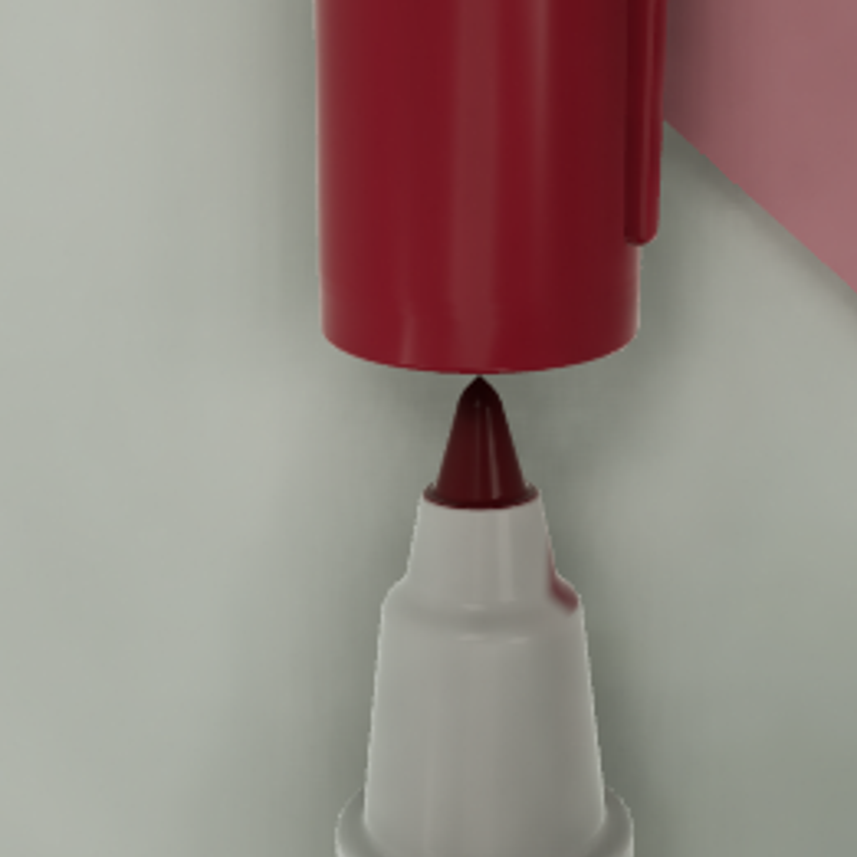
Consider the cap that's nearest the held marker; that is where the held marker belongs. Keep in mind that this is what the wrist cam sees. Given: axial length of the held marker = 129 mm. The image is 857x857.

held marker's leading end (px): [479, 374]
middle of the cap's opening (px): [479, 330]
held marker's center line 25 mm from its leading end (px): [483, 818]
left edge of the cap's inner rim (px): [338, 330]
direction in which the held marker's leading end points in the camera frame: [-0.01, -0.93, -0.38]
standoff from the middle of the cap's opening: 2.2 mm
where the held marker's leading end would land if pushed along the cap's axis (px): [479, 330]
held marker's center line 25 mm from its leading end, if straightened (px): [479, 808]
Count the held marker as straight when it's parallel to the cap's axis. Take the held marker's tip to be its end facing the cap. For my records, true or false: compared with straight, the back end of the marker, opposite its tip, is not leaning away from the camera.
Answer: True
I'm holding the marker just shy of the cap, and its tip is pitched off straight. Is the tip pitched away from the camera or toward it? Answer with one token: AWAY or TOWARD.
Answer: AWAY
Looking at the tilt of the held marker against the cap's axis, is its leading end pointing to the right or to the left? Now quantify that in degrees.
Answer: left, 1 deg
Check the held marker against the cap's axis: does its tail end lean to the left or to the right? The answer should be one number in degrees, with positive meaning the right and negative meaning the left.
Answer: +1
